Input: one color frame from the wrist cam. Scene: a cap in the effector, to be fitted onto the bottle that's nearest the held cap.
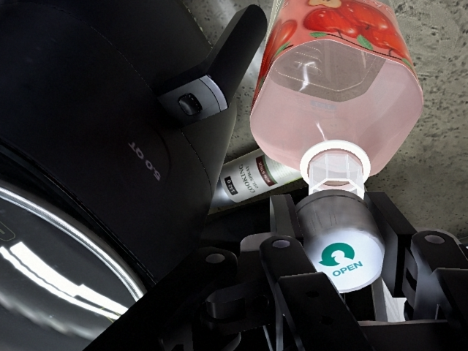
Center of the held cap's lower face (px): (329, 224)
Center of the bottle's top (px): (335, 198)
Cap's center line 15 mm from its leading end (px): (337, 250)
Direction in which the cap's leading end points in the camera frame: [0.01, -0.51, 0.86]
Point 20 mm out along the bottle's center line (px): (337, 232)
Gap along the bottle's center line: 30 mm
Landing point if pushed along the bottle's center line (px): (327, 172)
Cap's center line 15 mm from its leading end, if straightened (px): (330, 256)
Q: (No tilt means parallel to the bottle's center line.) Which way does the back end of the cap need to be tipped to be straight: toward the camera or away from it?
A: The back end needs to be tipped away from the camera.
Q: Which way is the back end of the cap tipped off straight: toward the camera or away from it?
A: The back end is tipped toward the camera.
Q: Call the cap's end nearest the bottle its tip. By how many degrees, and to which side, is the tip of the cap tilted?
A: 8.6° to the left
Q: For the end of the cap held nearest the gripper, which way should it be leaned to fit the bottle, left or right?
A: left
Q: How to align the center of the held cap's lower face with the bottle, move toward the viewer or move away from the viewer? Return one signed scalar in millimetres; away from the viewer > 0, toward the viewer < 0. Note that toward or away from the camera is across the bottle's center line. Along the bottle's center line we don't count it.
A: 15
